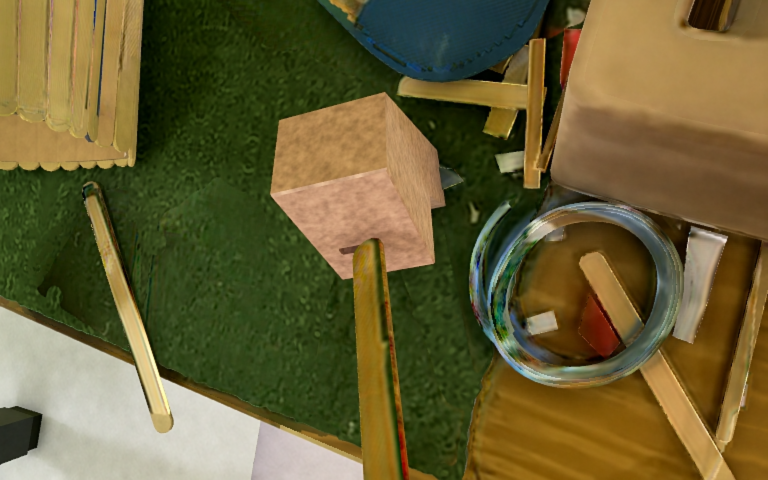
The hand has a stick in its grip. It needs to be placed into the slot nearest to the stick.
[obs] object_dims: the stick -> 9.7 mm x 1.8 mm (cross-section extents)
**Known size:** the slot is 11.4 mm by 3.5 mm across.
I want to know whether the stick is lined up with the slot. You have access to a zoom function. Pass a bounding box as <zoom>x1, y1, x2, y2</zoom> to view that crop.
<zoom>280, 150, 530, 400</zoom>
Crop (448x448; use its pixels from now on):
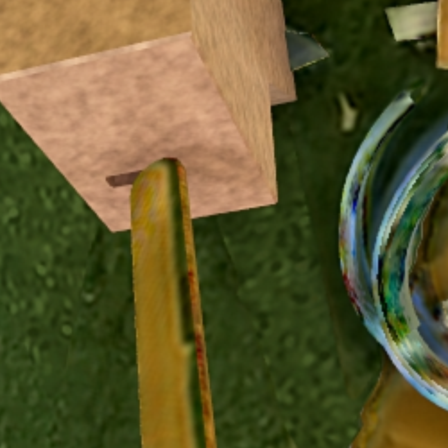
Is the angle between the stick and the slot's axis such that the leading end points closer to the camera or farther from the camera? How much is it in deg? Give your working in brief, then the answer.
If it were straight, the stick would be seen about 58° from end-on
It's seen about 45° from end-on
Its rear end leans 58 - 45 = 13° closer to the camera, so its leading end points farther from the camera
Answer: 13° farther
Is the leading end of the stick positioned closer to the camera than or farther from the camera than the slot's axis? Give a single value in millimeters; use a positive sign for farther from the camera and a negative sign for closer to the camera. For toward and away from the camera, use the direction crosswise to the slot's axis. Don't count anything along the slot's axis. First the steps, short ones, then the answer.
Leading end at [155, 164], slot at [141, 176]
Gap along the axis ≈ 2.7 mm
Pushed straight in, it lands at [155, 148]
Its miss has a component of 27.5 px closer to the camera
Scale that way ≈ 3.47 px/mm
Offset = 27.5 / 3.47 = 7.9 mm
Answer: -7.9
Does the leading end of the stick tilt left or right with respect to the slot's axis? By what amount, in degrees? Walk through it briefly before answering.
Leading end at [155, 164]
30 mm back along its center line: [169, 332]
If it were straight, that would be at [155, 358]
The difference has a component of 12.9 px right
At about 7.8 px/mm, that's 12.9 / 7.8 = 1.7 mm
Its rear end leans asin(1.7 / 30) = 3° that way, so its leading end points left
Answer: 3° left
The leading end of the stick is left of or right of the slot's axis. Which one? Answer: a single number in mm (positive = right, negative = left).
2.1
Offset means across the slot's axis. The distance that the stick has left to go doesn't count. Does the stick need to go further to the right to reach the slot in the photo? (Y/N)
N
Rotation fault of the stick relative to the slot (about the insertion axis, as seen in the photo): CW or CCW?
CCW
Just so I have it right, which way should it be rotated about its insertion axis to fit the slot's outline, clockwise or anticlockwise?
Clockwise
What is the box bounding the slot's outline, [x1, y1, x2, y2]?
[105, 165, 178, 186]
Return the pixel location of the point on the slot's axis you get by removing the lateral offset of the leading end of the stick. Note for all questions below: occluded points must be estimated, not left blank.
[141, 191]
